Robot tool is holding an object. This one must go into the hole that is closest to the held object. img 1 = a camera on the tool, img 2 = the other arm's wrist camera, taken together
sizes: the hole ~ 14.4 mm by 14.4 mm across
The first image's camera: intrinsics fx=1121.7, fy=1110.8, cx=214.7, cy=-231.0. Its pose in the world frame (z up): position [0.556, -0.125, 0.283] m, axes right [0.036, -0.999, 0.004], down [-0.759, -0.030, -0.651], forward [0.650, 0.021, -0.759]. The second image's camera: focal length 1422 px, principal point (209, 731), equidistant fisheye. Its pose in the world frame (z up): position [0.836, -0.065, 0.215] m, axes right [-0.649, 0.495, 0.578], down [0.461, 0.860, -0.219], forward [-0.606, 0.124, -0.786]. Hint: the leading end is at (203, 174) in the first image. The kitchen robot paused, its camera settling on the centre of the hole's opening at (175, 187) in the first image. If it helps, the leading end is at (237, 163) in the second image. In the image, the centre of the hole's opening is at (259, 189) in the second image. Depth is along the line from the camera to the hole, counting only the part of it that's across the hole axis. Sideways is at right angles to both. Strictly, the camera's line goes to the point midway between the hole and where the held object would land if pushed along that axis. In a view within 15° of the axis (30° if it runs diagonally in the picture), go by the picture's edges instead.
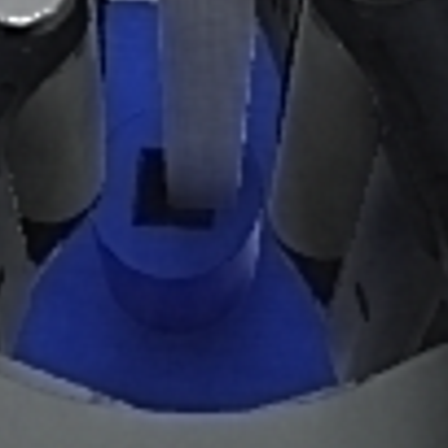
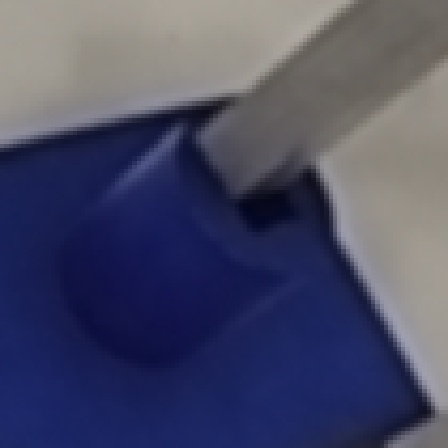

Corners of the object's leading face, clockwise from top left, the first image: (171, 139), (238, 142), (236, 210), (167, 207)
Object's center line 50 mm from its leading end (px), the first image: (206, 74)
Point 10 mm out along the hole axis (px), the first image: (174, 169)
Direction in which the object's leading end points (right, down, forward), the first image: [-0.02, 0.63, 0.78]
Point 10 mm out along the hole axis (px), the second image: (294, 162)
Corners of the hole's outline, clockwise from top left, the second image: (210, 161), (265, 148), (306, 216), (253, 232)
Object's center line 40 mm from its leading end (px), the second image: (388, 39)
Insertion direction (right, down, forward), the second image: [-0.58, 0.22, 0.79]
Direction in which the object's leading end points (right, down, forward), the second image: [-0.59, 0.25, 0.77]
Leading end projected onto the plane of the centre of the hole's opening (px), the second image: (234, 166)
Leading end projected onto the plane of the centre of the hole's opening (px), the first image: (203, 176)

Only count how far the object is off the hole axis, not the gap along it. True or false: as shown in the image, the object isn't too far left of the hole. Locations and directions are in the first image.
True

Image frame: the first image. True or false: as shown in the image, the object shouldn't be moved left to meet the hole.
False

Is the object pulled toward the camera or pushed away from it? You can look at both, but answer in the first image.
pushed

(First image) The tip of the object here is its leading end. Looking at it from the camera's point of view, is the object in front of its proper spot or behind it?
behind

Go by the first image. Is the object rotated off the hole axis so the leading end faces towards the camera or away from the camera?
Away

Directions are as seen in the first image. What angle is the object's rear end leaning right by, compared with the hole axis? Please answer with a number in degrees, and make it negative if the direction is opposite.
0.8

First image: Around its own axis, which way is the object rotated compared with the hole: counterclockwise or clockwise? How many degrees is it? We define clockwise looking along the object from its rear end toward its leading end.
Counterclockwise, 1.2°

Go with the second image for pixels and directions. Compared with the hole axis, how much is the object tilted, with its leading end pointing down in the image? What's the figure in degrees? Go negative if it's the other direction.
0.5

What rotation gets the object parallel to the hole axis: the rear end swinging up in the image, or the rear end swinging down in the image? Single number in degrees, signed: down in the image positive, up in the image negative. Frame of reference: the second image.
0.5
